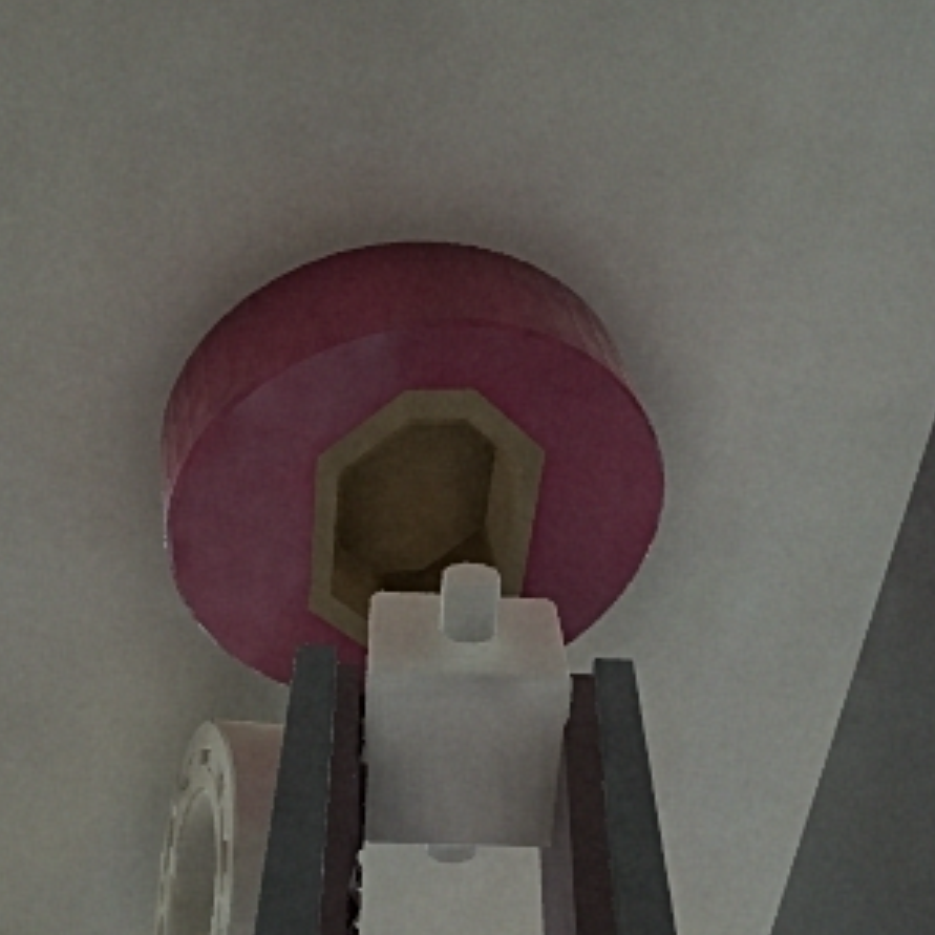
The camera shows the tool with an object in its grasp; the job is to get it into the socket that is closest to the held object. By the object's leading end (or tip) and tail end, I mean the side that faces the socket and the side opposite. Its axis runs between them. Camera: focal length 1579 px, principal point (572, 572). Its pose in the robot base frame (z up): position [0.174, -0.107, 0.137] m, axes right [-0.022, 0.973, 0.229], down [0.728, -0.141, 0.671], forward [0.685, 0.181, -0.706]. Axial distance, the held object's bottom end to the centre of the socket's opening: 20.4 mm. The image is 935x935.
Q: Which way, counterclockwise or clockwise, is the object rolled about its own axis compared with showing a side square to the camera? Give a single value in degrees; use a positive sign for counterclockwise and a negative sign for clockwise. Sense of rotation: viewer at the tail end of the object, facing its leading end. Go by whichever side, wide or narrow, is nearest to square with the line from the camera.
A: -7
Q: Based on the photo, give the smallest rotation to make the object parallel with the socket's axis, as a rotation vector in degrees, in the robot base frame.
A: [-7, 20, 0]
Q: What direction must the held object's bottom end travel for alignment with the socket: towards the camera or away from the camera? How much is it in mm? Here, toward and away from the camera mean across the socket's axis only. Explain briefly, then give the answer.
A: Leading end at (458, 673), socket at (424, 532)
Gap along the axis ≈ 20.4 mm
Pushed straight in, it lands at (423, 533)
Its miss has a component of 0.8 px away from the camera
Scale that way ≈ 7.12 px/mm
Offset = 0.8 / 7.12 = 0.1 mm
So: 0.1 mm towards
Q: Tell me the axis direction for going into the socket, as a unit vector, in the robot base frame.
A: [0.00, 0.00, -1.00]
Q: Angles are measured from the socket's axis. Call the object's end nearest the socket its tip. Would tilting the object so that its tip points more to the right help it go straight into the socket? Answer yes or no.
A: no
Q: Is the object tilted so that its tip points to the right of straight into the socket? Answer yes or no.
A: yes
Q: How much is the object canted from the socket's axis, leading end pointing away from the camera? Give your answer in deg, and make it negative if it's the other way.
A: +21
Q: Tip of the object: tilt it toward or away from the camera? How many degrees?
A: Toward, 21°
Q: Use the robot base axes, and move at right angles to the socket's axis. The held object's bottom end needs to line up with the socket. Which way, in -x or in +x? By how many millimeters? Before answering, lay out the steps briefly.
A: Move right ≈ 0.1 mm, along [-0.14, 0.99, 0.00]
Move away from the camera ≈ -0.1 mm, along [0.99, 0.14, 0.00]
x: 0.1 × -0.14 + -0.1 × 0.99 = -0.1 mm
So: 0.1 mm -x
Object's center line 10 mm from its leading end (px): (461, 724)
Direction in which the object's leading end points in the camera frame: [-0.10, -0.39, 0.91]
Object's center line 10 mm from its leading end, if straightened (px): (478, 752)
